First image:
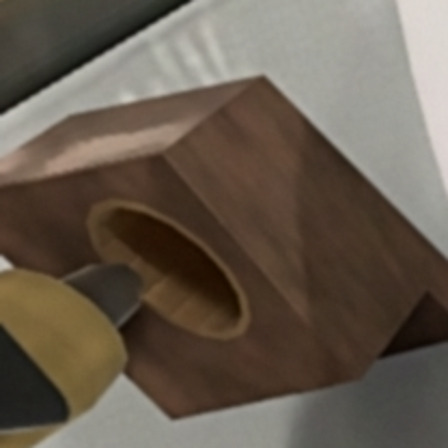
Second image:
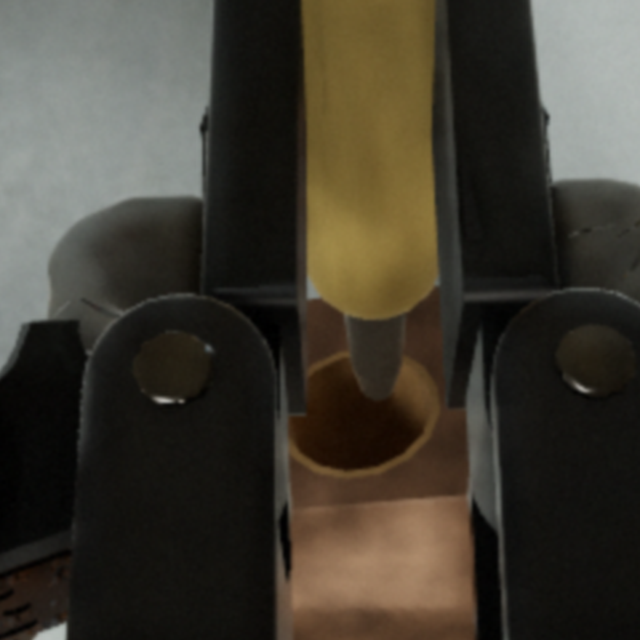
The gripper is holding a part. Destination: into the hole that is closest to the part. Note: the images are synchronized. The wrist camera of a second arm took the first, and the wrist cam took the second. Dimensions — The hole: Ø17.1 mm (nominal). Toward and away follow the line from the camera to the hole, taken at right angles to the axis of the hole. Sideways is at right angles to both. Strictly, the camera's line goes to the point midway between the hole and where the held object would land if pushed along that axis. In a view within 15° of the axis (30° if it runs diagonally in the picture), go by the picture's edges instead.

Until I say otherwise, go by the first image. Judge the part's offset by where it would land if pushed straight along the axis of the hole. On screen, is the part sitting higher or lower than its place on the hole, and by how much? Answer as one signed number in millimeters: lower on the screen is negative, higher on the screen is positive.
+2 mm

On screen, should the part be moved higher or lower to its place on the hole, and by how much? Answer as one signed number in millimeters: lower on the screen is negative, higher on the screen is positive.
-2 mm

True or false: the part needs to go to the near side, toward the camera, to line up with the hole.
True

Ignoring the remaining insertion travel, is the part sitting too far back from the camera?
Yes.

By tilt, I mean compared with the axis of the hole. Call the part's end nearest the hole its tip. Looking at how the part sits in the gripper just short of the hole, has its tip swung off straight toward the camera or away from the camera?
Its tip has swung 8° toward the camera.

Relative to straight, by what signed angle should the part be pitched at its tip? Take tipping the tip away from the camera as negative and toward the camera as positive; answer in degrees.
-8°
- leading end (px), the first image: (130, 275)
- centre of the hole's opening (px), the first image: (171, 272)
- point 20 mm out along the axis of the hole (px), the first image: (124, 315)
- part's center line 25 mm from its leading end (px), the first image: (46, 334)
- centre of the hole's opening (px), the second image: (358, 410)
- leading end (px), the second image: (377, 389)
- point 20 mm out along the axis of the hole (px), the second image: (326, 294)
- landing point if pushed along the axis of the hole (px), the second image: (385, 419)
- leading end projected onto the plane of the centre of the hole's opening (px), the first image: (143, 264)
